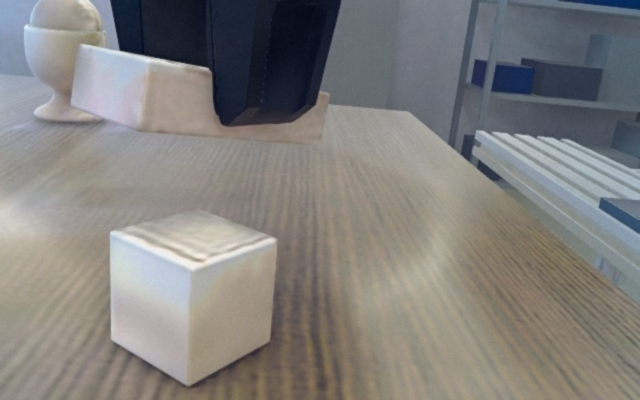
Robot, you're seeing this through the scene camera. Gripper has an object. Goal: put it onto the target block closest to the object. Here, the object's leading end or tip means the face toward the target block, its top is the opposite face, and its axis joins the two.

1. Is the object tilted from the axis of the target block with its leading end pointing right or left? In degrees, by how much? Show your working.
Leading end at (206, 128)
10 mm back along its center line: (212, 90)
If it were straight, that would be at (208, 89)
The difference has a component of 4.7 px right
At about 4.01 px/mm, that's 4.7 / 4.01 = 1.2 mm
Its top leans asin(1.2 / 10) = 7° that way, so its leading end points left
So: 7 deg left

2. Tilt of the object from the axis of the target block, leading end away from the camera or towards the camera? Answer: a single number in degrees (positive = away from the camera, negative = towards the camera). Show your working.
If it were straight, the object would be seen about 79° from end-on
It's seen about 84° from end-on
Its top leans 84 - 79 = 5° away from the camera, so its leading end points towards the camera
So: -5

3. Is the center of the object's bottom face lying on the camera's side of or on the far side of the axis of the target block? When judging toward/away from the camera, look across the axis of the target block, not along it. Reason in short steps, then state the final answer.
Leading end at (206, 128), target block at (196, 234)
Gap along the axis ≈ 21.9 mm
Pushed straight on, it lands at (202, 209)
Its miss has a component of 25.3 px away from the camera
Scale that way ≈ 1.35 px/mm
Offset = 25.3 / 1.35 = 18.7 mm
So: far side

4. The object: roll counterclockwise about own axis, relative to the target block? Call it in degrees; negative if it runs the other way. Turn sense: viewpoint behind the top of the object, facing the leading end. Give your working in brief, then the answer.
Across its leading end, its midline runs from (101, 119) to (284, 135)
Matched to the target block, that would run from (108, 121) to (278, 133)
So it's rolled about 5° clockwise
So: -5

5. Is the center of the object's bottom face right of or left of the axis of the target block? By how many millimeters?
1.4 mm right

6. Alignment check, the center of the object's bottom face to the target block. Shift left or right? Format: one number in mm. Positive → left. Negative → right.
1.4
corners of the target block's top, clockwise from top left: (107, 230), (199, 207), (280, 237), (192, 269)
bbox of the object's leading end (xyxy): [68, 107, 321, 146]
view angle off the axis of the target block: 69 deg
